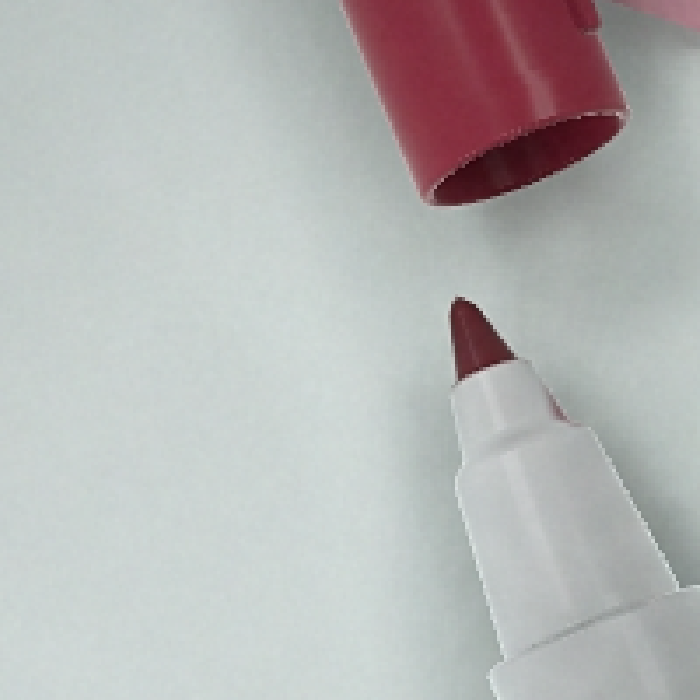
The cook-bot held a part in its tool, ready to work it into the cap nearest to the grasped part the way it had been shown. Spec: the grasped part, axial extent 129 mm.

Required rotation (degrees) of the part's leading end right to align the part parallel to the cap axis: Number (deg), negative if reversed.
-0.6
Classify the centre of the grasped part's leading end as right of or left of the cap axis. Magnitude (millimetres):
Left, 8.2 mm
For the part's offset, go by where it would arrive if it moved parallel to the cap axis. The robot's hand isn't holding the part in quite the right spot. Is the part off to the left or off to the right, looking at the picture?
It's off to the left.
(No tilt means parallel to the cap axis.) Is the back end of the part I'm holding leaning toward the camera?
Yes.
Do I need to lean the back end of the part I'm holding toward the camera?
No.
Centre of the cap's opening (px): [528, 160]
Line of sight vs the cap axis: 77.7°
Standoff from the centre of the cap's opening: 6.1 mm
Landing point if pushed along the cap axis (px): [419, 210]
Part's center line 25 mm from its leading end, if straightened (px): [599, 627]
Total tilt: 6.4°
